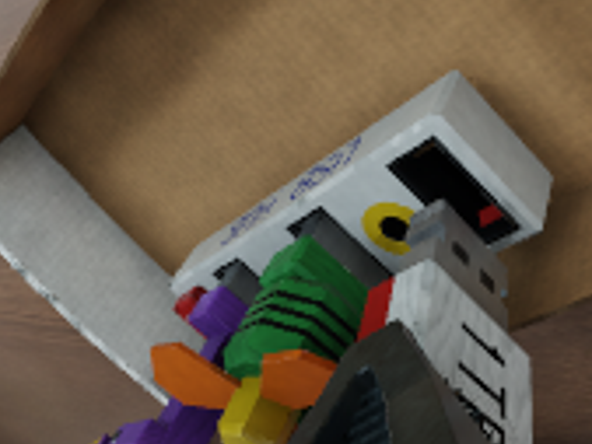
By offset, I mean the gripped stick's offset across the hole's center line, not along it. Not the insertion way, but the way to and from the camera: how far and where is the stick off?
7 mm too far from the camera
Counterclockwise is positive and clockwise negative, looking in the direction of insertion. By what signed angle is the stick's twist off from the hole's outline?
-4°
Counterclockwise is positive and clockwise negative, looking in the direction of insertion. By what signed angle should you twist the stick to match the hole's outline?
+4°
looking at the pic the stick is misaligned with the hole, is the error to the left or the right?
to the right
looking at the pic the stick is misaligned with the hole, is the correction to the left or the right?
to the left
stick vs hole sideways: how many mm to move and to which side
6 mm, left
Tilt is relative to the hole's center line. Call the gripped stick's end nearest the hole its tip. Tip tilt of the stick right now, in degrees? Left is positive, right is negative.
+8°
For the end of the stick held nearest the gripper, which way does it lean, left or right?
right
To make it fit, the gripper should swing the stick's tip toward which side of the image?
Right
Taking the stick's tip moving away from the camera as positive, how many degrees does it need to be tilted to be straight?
-8°
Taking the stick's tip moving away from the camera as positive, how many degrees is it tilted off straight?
8°
